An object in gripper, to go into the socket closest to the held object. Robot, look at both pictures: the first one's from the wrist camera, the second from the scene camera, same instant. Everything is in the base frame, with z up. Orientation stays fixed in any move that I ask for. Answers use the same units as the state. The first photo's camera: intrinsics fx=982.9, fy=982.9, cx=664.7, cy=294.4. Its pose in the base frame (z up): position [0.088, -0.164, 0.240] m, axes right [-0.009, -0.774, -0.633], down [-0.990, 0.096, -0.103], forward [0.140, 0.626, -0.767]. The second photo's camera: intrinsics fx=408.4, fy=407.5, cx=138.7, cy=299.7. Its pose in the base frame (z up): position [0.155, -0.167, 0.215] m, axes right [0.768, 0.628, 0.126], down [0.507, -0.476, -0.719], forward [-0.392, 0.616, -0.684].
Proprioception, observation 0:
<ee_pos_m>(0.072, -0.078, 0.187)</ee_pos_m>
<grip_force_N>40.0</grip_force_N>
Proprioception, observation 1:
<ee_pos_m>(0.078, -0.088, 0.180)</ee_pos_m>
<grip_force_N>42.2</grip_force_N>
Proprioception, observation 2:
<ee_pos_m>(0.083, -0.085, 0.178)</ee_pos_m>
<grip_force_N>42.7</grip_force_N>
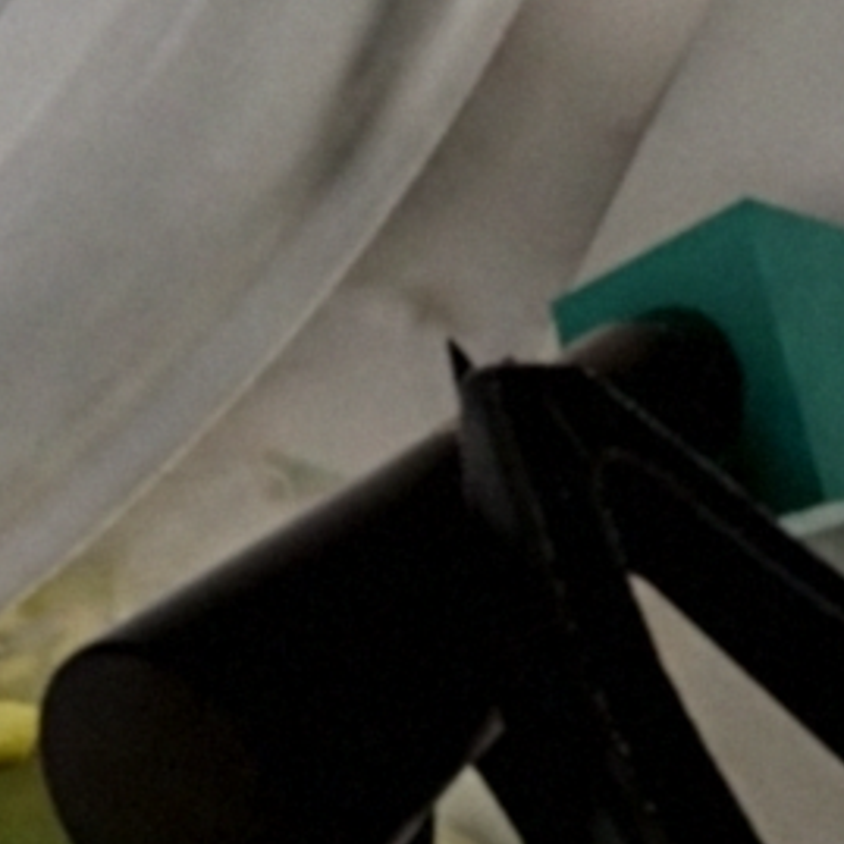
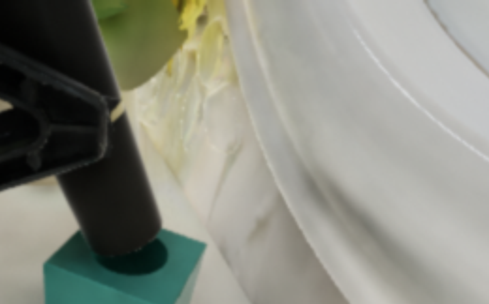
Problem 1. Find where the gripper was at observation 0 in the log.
(0.072, -0.078, 0.187)

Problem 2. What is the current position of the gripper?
(0.083, -0.085, 0.178)

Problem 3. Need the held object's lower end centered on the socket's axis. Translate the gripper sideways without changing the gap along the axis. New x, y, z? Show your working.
Now at (0.083, -0.085, 0.178)
Move by (0.002, 0.001, 0.000)
x: 0.083 + 0.002 = 0.085
y: -0.085 + 0.001 = -0.084
z: 0.178 + 0.000 = 0.178
Answer: (0.085, -0.084, 0.178)
